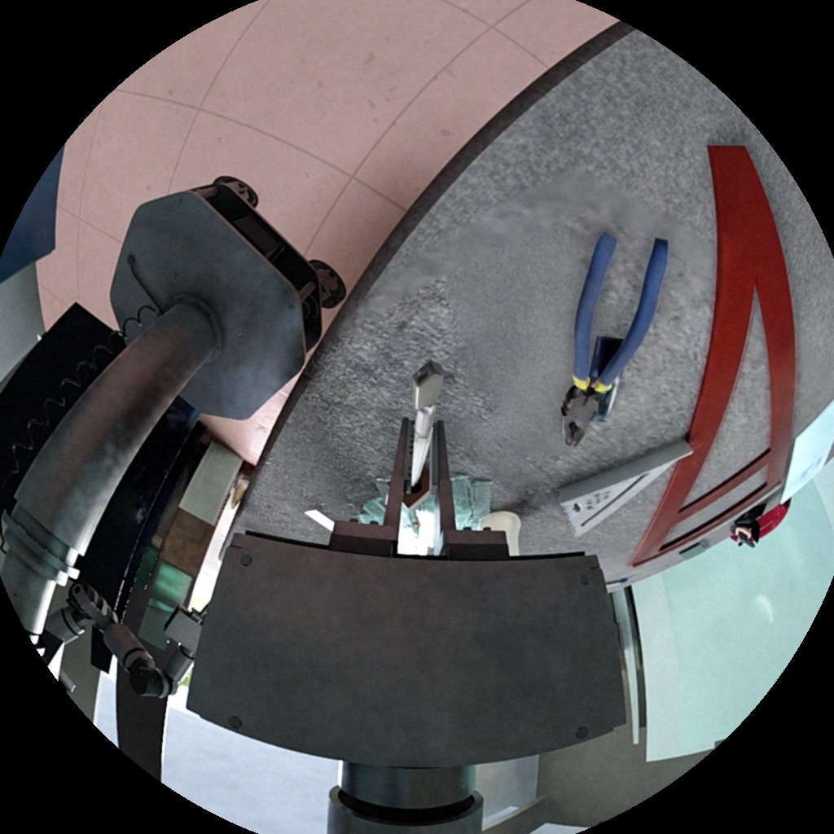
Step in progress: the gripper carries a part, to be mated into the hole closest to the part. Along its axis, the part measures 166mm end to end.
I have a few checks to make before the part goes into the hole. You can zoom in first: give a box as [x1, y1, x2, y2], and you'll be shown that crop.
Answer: [360, 430, 460, 530]
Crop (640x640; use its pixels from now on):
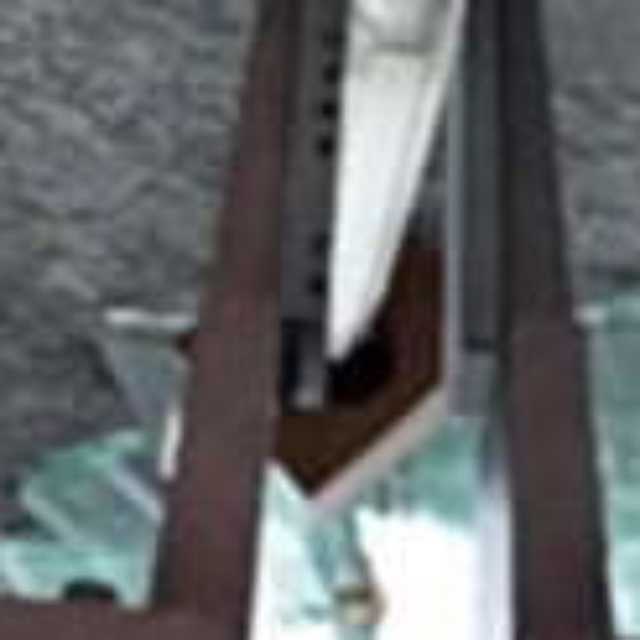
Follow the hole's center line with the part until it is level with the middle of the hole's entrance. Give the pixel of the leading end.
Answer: x=331, y=336
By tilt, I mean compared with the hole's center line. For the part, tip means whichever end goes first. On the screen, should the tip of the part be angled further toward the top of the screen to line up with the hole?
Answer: Yes
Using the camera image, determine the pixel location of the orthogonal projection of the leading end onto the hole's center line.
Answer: x=341, y=349
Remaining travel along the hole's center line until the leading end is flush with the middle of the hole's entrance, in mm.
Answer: Hard to tell from nearly end-on: about 0 to 9 mm. A look from the side would settle it.
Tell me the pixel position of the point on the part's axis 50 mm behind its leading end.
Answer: x=356, y=218
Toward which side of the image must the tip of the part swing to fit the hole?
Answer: Right
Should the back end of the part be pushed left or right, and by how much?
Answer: Left, 6°
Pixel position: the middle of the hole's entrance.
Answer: x=341, y=351
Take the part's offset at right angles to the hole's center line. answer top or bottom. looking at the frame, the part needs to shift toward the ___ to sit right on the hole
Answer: bottom
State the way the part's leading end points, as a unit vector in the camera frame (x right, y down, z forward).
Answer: [-0.07, 0.46, 0.88]
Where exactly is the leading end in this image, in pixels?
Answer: x=331, y=335
